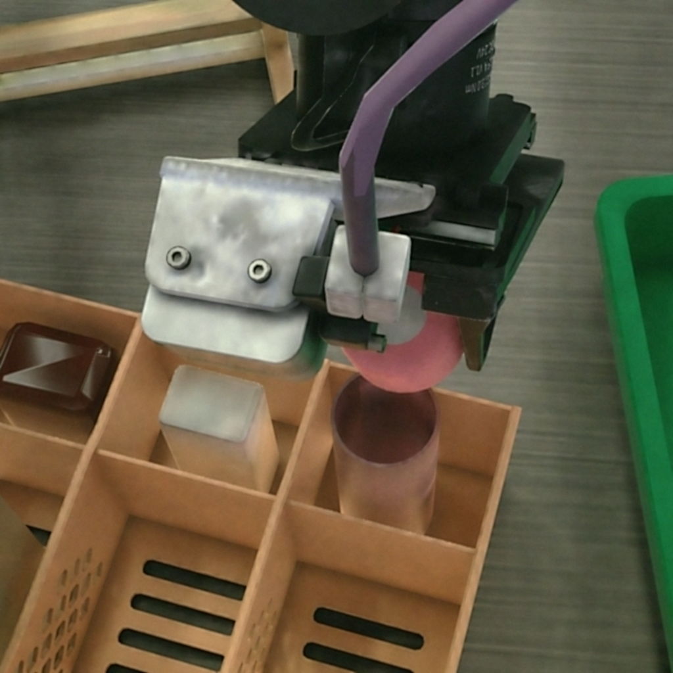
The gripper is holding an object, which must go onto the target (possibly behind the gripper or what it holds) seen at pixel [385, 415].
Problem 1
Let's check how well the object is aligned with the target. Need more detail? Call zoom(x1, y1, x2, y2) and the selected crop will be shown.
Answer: zoom(200, 130, 560, 490)
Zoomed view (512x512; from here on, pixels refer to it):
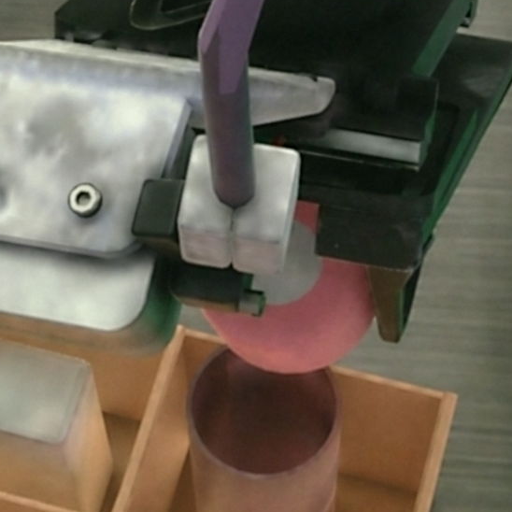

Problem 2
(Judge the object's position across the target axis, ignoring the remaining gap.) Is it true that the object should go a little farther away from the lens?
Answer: No

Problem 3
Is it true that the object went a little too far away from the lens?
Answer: Yes

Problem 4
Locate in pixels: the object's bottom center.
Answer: (293, 287)

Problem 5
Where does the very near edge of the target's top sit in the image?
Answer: (263, 480)

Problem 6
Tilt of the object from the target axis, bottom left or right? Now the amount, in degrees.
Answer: 9° right

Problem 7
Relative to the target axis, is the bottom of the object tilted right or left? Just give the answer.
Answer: Right

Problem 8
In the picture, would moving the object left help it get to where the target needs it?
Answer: Yes

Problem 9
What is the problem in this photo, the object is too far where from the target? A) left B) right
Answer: B

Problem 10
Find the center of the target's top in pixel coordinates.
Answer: (263, 406)

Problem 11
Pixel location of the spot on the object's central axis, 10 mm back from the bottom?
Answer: (287, 277)

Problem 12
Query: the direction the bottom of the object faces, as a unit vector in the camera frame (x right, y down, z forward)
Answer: [0.20, 0.26, 0.95]

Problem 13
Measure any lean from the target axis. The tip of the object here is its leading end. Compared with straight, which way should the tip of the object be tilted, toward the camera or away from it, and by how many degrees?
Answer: Toward the camera, 10°

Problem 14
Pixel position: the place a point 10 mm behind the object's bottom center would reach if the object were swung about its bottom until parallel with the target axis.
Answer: (293, 270)

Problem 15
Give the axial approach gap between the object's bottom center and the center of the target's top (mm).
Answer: 31.1

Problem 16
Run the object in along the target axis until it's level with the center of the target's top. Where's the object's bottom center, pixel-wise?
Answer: (292, 337)

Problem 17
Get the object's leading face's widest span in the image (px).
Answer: 175

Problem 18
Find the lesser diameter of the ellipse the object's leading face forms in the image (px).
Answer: 165
